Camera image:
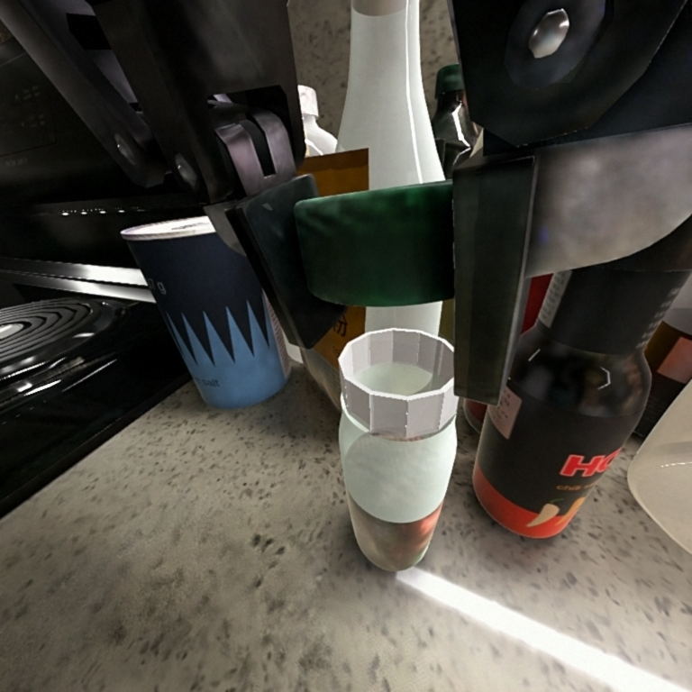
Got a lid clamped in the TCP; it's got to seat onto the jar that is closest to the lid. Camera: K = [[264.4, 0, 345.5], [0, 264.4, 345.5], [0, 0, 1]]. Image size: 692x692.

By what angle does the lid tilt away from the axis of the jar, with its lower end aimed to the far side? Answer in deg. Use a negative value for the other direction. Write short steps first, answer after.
If it were straight, the lid would be seen about 72° from end-on
It's seen about 75° from end-on
Its rear end leans 75 - 72 = 3° to the far side, so its lower end points to the near side
Final answer: -3
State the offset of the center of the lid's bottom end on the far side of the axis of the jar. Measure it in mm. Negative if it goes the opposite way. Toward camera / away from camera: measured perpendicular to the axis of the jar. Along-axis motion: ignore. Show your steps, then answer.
Lower end at [396, 275], jar at [398, 357]
Gap along the axis ≈ 26.1 mm
Pushed straight on, it lands at [393, 365]
Its miss has a component of 8.2 px to the near side
Scale that way ≈ 1.99 px/mm
Offset = 8.2 / 1.99 = 4.1 mm
Final answer: -4.1
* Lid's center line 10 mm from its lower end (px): [394, 228]
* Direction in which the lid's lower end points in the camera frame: [0.12, 0.87, 0.48]
